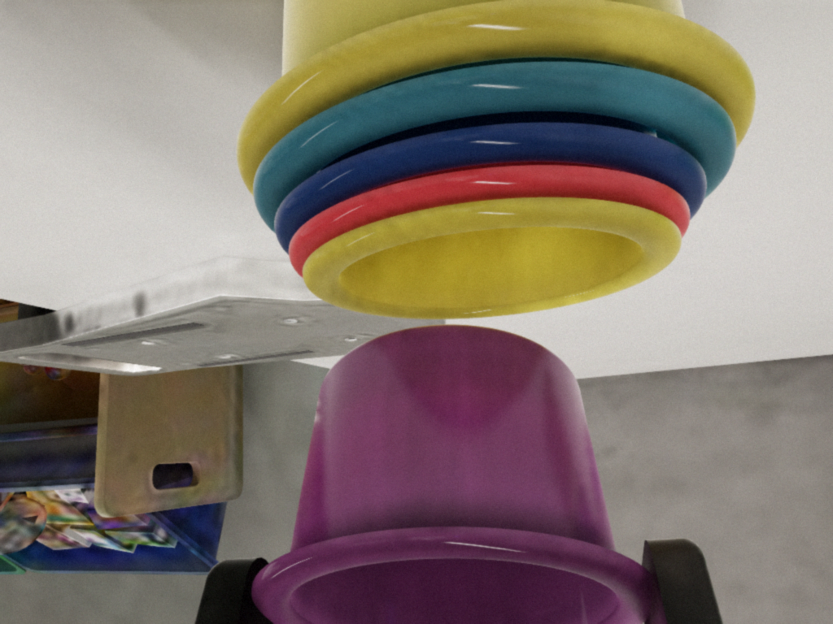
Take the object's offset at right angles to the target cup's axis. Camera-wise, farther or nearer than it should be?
Farther

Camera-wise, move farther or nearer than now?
Nearer

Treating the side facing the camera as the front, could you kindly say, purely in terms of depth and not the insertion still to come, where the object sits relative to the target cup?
Behind it

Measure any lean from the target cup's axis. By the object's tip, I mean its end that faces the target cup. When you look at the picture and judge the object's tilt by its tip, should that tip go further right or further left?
The tip should go further left.

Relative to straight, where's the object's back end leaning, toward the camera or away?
It's leaning toward the camera.

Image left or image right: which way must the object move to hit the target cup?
Image right

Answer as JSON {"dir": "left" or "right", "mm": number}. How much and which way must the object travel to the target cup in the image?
{"dir": "right", "mm": 8.9}
